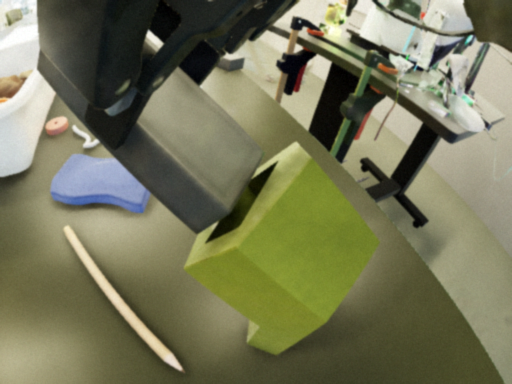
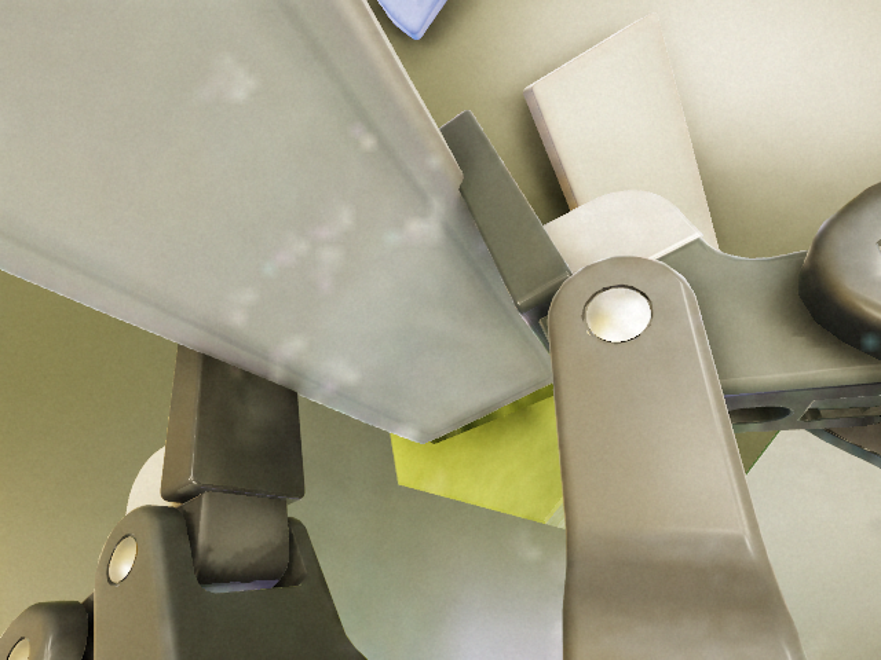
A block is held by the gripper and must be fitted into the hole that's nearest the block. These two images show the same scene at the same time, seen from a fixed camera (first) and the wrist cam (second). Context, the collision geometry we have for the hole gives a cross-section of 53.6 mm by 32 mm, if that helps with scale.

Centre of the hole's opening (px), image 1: (243, 200)
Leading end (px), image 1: (234, 192)
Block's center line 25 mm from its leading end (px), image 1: (198, 158)
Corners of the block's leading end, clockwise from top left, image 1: (236, 178), (268, 153), (231, 214), (196, 236)
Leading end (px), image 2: (479, 370)
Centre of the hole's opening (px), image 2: (491, 369)
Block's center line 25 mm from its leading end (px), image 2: (442, 337)
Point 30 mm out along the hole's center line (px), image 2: (453, 329)
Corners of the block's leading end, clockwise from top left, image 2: (402, 367), (533, 297), (575, 375), (422, 447)
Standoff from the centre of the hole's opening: 7 mm
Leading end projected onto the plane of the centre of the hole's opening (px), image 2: (486, 378)
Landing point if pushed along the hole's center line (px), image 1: (243, 201)

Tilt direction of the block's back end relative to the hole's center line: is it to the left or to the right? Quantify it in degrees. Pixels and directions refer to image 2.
Left, 1°

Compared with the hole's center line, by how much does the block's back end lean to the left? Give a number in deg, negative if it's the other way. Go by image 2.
1

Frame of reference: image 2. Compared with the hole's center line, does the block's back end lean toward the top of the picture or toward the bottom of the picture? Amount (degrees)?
0°

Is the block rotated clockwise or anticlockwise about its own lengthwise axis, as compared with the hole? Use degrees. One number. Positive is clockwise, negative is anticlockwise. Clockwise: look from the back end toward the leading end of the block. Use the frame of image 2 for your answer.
-3

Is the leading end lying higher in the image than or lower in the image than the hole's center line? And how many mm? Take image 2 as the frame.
Lower, 3 mm

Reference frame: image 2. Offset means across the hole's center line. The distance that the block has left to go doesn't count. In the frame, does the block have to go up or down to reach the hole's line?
It has to go up in the frame.

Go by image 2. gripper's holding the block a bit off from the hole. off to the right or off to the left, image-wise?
to the left

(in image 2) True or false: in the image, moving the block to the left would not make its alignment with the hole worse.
False

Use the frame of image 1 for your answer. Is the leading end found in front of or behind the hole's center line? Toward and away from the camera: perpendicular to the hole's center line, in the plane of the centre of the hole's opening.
In front

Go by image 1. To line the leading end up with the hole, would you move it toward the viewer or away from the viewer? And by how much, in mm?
Away, 3 mm

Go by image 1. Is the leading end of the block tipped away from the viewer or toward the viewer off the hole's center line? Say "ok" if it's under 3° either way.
ok
